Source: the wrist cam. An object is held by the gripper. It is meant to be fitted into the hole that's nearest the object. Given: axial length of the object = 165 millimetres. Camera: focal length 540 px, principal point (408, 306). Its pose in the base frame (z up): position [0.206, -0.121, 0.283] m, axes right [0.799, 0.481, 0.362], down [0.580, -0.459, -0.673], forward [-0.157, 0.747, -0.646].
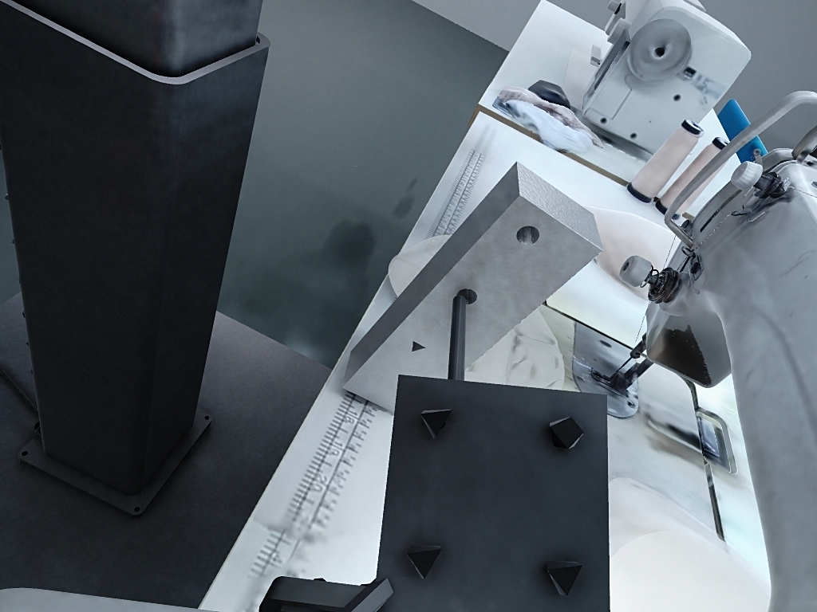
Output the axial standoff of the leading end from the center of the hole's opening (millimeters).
3

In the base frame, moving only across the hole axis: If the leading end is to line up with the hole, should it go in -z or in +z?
+z

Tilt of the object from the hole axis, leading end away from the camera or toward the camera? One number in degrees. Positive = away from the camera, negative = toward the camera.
+11

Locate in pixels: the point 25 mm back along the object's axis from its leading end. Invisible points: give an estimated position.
(458, 326)

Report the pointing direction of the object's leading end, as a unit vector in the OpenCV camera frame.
[0.10, -0.50, 0.86]

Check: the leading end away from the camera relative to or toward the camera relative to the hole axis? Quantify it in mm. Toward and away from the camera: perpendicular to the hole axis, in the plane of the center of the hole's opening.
0 mm

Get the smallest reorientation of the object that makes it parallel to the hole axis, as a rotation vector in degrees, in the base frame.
[10, 4, 4]

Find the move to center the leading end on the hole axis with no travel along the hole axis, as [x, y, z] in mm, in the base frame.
[2.9, 1.3, 1.8]

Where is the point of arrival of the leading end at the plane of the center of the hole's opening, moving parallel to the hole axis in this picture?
(459, 297)

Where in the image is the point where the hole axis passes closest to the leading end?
(466, 300)

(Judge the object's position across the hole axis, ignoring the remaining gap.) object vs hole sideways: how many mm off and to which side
4 mm, left

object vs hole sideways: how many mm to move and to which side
4 mm, right

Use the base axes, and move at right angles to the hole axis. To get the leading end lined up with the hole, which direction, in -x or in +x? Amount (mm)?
3 mm +x

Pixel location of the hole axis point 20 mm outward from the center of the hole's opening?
(465, 322)

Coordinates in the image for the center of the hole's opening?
(466, 296)

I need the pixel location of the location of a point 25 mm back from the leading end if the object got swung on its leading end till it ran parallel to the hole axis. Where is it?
(457, 334)

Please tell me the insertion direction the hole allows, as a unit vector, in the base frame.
[-0.41, 0.91, 0.00]

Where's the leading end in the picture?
(459, 301)
